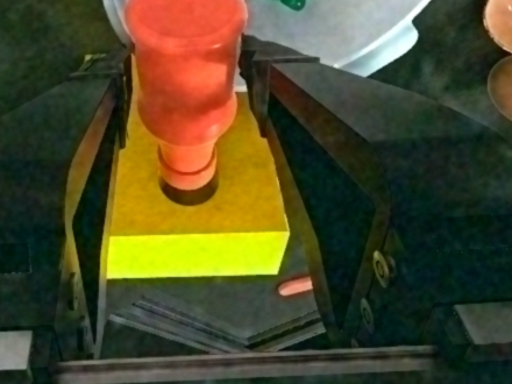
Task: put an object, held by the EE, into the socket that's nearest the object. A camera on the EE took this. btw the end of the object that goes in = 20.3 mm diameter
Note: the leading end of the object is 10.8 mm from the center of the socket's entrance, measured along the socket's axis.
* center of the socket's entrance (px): [188, 176]
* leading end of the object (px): [186, 165]
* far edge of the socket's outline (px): [188, 149]
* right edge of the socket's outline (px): [219, 177]
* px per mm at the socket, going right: 2.7
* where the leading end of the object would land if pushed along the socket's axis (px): [187, 181]

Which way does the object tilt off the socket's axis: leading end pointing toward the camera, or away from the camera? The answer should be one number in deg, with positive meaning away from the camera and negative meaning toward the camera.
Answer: -1

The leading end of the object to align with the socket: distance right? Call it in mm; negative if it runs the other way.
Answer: 0.6

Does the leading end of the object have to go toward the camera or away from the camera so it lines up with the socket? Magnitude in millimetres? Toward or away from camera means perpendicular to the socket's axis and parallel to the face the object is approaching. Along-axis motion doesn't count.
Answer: away, 1.9 mm

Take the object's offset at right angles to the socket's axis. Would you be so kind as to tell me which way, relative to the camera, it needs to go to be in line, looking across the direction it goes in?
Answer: Away from the camera
